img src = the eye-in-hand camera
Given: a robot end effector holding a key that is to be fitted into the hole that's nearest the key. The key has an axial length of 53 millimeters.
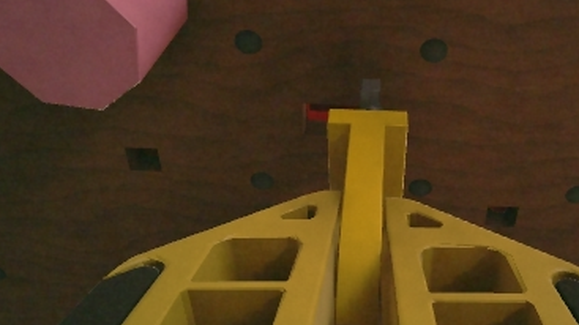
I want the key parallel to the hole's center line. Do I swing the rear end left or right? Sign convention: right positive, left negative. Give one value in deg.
-1
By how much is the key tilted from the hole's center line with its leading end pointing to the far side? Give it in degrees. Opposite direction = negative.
-4
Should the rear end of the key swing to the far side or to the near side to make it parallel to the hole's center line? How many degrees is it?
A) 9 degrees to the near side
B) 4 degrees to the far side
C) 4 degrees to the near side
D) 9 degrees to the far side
C
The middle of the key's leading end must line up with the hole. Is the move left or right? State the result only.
Left
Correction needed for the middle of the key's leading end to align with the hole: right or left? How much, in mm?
6.1 mm left
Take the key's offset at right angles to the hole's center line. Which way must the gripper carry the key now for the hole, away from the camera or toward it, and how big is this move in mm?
Away from the camera, 10.9 mm.
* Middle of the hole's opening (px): (341, 120)
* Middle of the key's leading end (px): (370, 108)
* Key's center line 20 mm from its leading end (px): (366, 177)
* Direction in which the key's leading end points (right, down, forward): [0.01, -0.60, 0.80]
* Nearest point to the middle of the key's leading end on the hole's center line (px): (338, 145)
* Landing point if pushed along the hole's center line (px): (372, 84)
